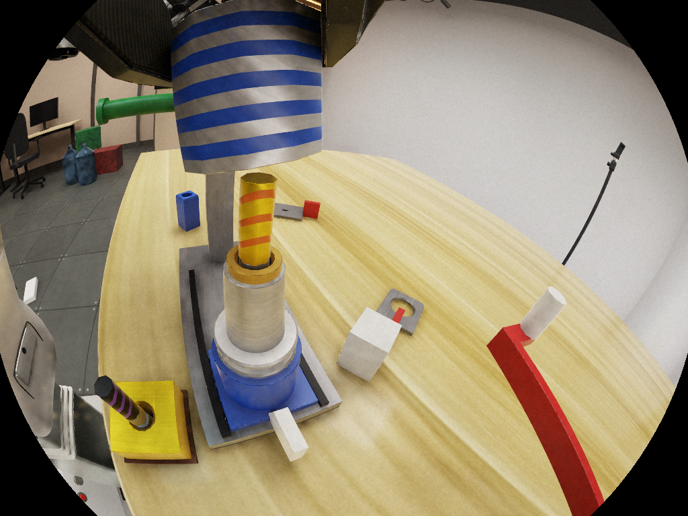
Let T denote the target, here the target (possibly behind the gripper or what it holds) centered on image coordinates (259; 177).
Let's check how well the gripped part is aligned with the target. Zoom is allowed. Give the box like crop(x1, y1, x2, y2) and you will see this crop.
crop(120, 0, 340, 220)
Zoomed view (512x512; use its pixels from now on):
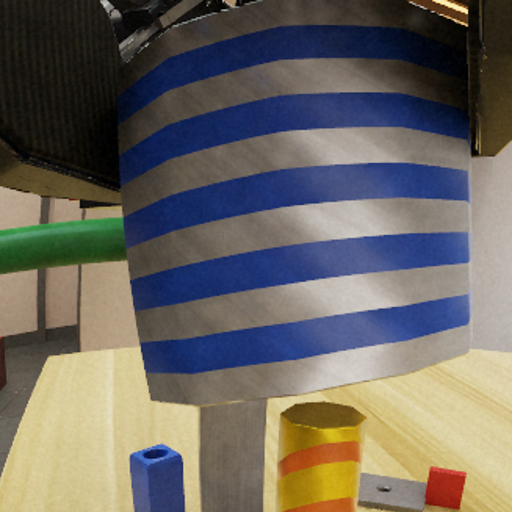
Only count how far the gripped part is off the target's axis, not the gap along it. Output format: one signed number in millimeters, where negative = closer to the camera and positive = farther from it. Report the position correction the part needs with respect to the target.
-6.3
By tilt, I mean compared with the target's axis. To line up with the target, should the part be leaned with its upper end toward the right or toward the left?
Its upper end should be leaned toward the right.
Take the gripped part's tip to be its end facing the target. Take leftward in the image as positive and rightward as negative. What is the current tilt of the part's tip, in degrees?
-12°
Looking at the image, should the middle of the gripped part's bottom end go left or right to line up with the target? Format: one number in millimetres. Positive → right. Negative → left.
2.8
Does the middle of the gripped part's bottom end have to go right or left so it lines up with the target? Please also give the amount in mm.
Right, 2.8 mm
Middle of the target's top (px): [324, 413]
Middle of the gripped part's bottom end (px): [310, 355]
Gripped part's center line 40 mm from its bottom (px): [295, 85]
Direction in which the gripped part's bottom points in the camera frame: [-0.01, 0.81, 0.59]
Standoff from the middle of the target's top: 6.7 mm
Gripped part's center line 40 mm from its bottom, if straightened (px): [360, 82]
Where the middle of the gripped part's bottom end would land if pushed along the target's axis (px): [305, 399]
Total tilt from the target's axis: 13 degrees
